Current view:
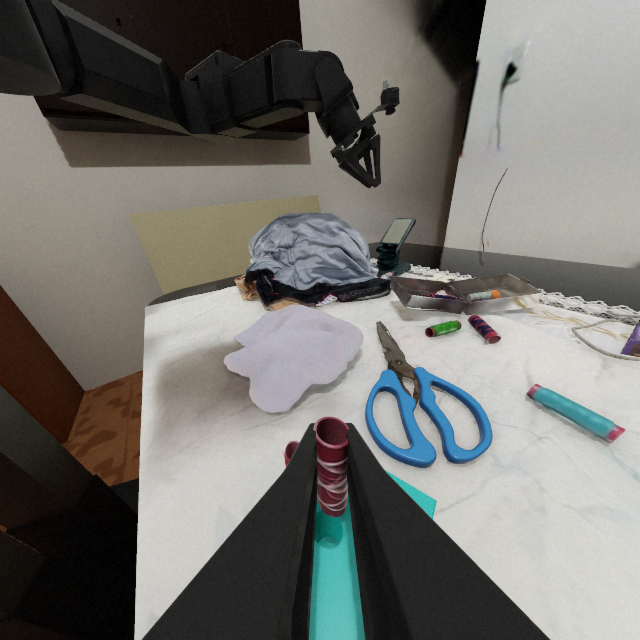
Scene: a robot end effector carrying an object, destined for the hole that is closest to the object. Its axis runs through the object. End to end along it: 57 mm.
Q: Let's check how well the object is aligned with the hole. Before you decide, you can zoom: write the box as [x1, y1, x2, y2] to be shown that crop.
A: [270, 430, 430, 590]
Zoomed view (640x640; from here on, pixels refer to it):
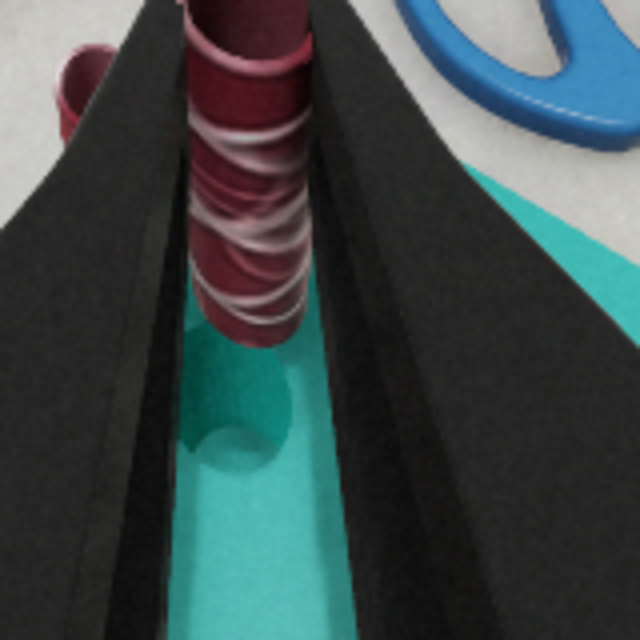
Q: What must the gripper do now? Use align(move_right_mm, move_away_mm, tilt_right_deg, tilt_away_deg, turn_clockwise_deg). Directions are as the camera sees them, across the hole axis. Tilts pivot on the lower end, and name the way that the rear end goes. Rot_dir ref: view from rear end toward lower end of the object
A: align(-4.6, -6.8, -3, 1, 0)
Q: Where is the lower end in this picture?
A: [248, 283]
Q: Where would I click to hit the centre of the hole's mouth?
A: [227, 393]
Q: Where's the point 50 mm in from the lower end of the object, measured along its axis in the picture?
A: [248, 46]
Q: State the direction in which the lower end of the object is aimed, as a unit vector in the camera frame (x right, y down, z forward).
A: [0.03, 0.88, 0.48]
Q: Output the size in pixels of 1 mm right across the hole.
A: 7.8
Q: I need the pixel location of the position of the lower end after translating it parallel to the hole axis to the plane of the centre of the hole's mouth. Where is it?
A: [252, 322]
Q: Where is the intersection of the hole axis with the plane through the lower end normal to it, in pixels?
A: [221, 355]
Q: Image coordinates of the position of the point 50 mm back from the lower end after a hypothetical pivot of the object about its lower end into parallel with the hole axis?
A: [221, 46]
